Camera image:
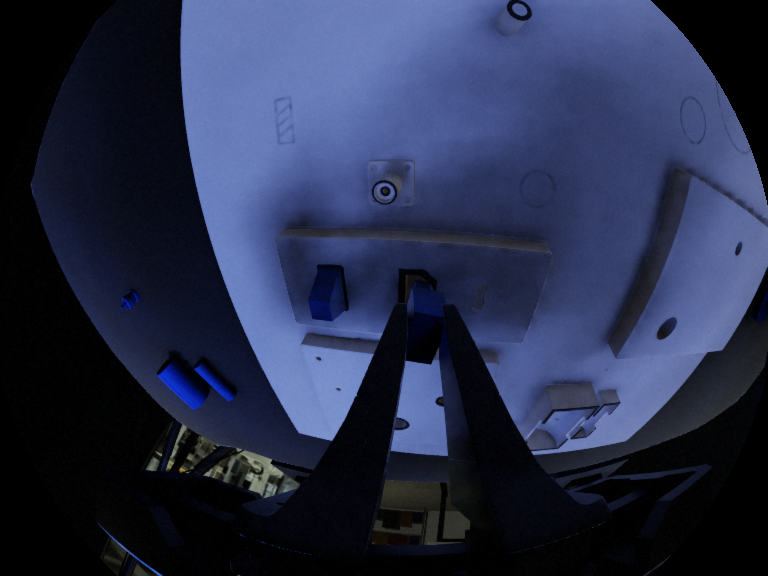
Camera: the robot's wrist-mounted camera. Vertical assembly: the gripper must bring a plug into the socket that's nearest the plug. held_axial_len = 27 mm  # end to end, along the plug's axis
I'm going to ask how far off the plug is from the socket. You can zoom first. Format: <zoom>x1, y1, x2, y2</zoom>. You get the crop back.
<zoom>330, 260, 460, 390</zoom>
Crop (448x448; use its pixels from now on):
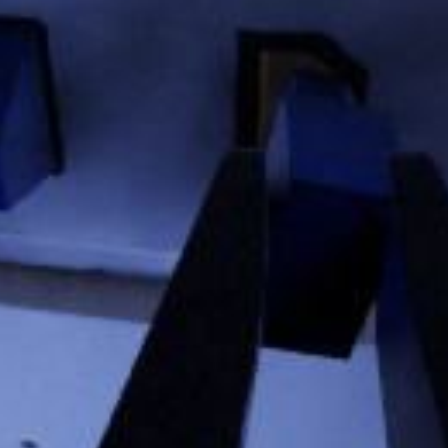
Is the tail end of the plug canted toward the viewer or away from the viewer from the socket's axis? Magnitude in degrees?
toward, 5°
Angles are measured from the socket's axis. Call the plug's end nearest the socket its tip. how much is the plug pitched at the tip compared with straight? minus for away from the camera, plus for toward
-5°
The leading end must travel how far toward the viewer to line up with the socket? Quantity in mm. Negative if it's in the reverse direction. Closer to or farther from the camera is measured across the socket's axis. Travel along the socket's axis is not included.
0.1
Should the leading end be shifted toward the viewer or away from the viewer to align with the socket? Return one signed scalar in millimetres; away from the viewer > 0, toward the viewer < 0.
-0.1
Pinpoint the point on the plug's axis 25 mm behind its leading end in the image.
x=321, y=265
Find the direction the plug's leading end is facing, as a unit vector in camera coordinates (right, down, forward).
[0.05, -0.49, 0.87]
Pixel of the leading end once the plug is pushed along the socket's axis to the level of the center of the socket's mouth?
x=308, y=120
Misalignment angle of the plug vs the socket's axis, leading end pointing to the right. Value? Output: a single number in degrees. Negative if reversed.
-6
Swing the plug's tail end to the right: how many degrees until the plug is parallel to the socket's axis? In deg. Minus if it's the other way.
-6
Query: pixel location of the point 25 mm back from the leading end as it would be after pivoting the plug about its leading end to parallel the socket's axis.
x=290, y=281
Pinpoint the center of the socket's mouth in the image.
x=296, y=118
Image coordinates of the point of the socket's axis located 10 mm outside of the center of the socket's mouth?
x=290, y=169
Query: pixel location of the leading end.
x=307, y=133
